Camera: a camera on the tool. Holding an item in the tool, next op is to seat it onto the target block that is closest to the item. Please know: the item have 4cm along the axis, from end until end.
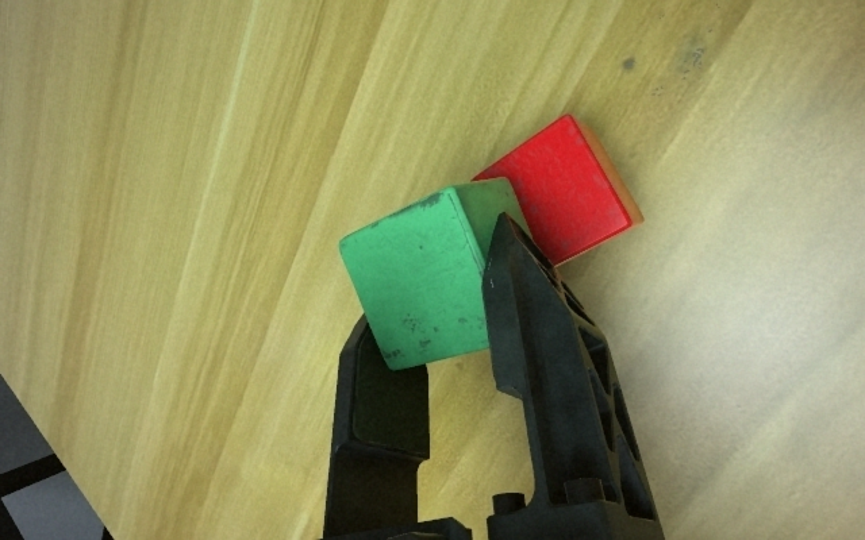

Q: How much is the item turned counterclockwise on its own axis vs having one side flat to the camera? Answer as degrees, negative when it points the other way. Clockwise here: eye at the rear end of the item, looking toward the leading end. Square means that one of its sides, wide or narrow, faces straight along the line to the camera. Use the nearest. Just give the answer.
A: -7
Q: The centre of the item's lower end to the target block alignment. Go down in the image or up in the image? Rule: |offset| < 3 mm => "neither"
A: up
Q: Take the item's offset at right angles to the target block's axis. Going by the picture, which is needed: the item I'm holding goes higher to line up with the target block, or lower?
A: higher
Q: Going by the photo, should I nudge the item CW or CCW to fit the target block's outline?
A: Nudge it 9° CCW.
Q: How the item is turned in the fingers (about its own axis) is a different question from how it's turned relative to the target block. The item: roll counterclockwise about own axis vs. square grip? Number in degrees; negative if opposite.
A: -8
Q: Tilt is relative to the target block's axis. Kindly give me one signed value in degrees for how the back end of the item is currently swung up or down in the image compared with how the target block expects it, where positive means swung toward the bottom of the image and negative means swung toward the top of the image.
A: +6°
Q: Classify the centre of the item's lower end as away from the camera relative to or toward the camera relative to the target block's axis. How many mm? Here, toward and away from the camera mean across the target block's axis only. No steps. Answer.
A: away, 21 mm
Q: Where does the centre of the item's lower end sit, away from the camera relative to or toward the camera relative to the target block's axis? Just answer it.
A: away
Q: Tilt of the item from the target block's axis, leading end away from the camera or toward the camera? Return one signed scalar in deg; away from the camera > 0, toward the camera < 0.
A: 0
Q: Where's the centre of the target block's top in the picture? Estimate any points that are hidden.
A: (542, 201)
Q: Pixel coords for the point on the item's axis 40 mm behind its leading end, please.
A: (416, 288)
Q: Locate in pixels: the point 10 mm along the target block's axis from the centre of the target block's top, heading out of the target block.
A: (532, 201)
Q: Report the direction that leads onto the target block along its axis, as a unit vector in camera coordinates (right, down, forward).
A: [0.50, -0.13, 0.86]
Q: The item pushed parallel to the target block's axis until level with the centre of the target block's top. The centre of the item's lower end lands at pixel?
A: (487, 253)
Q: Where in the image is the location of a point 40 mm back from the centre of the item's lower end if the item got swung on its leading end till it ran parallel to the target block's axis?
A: (412, 271)
